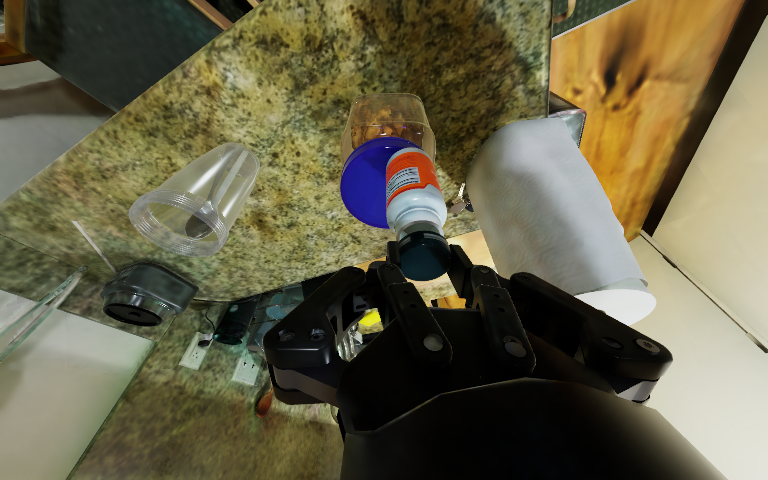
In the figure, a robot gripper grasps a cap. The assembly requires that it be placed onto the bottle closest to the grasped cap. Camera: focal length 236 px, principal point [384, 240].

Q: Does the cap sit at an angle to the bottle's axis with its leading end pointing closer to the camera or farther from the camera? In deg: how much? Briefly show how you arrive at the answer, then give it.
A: If it were straight, the cap would be seen about 49° from end-on
It's seen about 45° from end-on
Its tail end leans 49 - 45 = 4° closer to the camera, so its leading end points farther from the camera
=> 4 deg farther

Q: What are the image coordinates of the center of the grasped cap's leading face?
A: [421, 250]

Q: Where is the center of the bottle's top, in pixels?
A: [419, 238]

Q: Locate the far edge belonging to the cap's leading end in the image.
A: [424, 268]

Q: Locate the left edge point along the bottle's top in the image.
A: [396, 241]

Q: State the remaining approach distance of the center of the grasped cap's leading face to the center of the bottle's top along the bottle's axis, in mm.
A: 12.3 mm

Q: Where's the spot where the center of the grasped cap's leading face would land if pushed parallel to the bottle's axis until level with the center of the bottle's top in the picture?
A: [420, 238]

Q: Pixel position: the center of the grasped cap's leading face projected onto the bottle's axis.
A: [421, 250]

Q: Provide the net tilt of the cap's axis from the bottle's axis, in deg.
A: 4

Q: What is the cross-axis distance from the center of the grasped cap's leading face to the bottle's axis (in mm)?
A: 0.6
